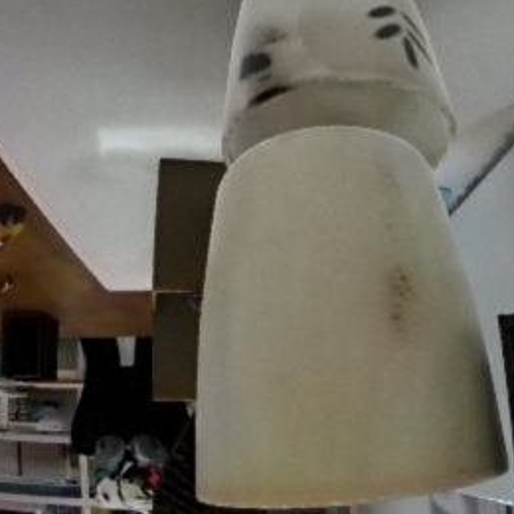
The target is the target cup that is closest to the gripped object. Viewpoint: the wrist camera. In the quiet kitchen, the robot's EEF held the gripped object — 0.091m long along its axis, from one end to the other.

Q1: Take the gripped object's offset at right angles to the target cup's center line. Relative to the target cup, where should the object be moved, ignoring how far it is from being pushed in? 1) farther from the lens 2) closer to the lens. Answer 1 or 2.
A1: 1
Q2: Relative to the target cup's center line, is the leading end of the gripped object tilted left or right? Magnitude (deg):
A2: 1° left
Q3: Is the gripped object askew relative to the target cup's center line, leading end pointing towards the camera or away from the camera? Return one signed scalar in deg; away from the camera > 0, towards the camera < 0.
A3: 4
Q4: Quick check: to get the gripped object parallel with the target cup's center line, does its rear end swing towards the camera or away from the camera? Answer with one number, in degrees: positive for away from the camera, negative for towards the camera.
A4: 4
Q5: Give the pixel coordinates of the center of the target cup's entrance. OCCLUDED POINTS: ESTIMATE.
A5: (340, 152)
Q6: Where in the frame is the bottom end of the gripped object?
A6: (325, 186)
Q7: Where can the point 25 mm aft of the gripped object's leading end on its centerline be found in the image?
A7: (332, 259)
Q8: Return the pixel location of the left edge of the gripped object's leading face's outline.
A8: (225, 198)
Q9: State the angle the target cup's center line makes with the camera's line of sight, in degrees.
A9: 59
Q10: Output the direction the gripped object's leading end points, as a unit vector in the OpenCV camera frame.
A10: [-0.09, -0.93, 0.35]
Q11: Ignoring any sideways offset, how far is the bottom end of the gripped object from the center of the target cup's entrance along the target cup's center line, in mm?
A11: 17.2 mm
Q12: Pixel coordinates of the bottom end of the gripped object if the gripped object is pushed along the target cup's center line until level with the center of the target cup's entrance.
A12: (322, 141)
